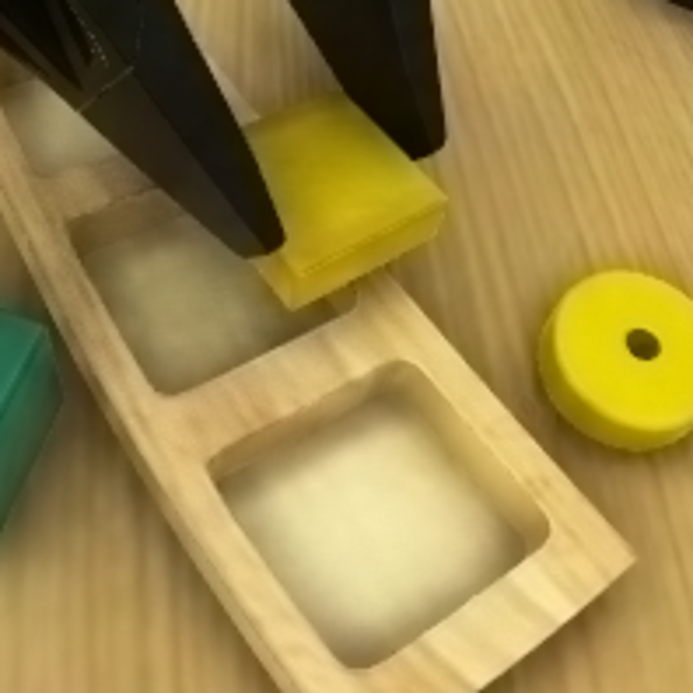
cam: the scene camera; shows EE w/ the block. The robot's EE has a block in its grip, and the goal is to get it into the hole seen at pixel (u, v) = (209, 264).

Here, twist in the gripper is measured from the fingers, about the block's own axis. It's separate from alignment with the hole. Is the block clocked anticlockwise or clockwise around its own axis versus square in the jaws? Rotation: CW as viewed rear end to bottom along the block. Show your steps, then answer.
Across its bottom, its midline runs from (237, 246) to (382, 179)
Square in the fingers, that would run from (243, 253) to (376, 173)
So it's rolled about 6° clockwise
Answer: Clockwise

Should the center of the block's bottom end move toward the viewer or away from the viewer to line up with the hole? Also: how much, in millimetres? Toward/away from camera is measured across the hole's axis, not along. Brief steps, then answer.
Bottom at (313, 211), hole at (209, 264)
Gap along the axis ≈ 5.8 mm
Pushed straight in, it lands at (309, 231)
Its miss has a component of 46.1 px away from the viewer
Scale that way ≈ 4.49 px/mm
Offset = 46.1 / 4.49 = 10.3 mm
Answer: Toward, 10.3 mm

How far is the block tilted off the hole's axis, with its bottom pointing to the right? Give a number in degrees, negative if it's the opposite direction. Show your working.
Bottom at (313, 211)
10 mm back along its center line: (321, 173)
If it were straight, that would be at (320, 174)
The difference has a component of 0.6 px to the right
At about 5.95 px/mm, that's 0.6 / 5.95 = 0.1 mm
Its rear end leans asin(0.1 / 10) = 1° that way, so its bottom points to the left
Answer: -1
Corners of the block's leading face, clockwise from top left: (190, 183), (332, 126), (437, 237), (290, 315)
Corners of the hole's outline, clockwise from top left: (59, 223), (249, 152), (367, 302), (160, 403)
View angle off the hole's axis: 35°
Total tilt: 1°
